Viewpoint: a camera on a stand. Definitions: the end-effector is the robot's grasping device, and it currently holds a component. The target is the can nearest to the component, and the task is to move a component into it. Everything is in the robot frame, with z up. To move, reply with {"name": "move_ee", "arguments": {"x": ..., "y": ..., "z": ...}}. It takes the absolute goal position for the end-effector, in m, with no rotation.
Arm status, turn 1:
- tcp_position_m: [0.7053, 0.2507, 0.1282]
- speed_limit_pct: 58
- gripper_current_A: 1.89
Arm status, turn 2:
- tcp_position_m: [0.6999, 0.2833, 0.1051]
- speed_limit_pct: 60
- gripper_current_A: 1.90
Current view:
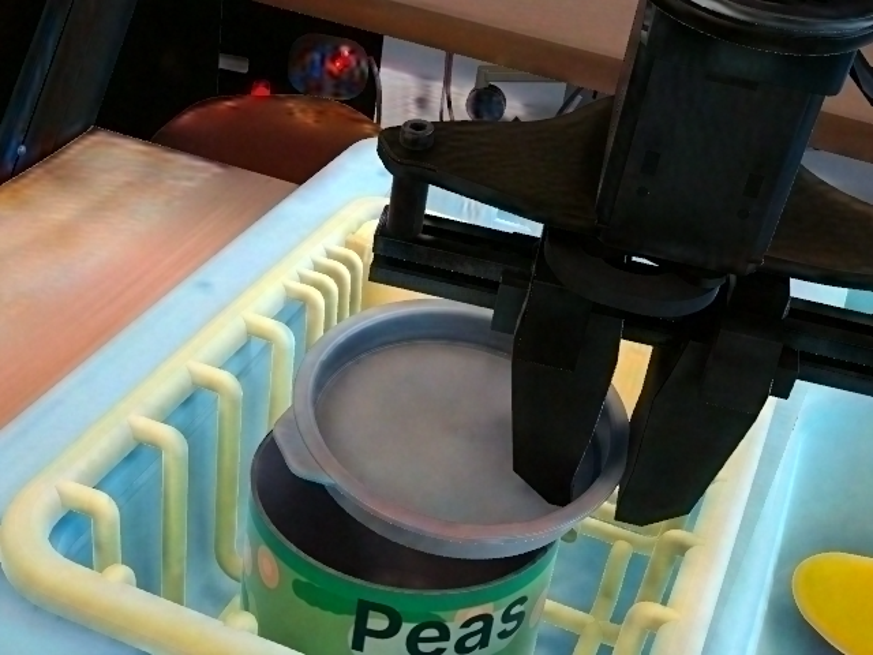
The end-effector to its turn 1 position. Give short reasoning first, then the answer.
Now at [0.6999, 0.2833, 0.1051]
Move by [0.0054, -0.0326, 0.0231]
x: 0.6999 + 0.0054 = 0.7053
y: 0.2833 - 0.0326 = 0.2507
z: 0.1051 + 0.0231 = 0.1282
So: {"name": "move_ee", "arguments": {"x": 0.7053, "y": 0.2507, "z": 0.1282}}
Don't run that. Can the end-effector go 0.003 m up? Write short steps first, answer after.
Now at [0.6999, 0.2833, 0.1051]
Move by [0.0000, 0.0000, 0.0030]
x: 0.6999 + 0.0000 = 0.6999
y: 0.2833 + 0.0000 = 0.2833
z: 0.1051 + 0.0030 = 0.1081
So: {"name": "move_ee", "arguments": {"x": 0.6999, "y": 0.2833, "z": 0.1081}}
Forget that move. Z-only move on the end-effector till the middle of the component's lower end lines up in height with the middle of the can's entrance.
{"name": "move_ee", "arguments": {"x": 0.6999, "y": 0.2833, "z": 0.0947}}
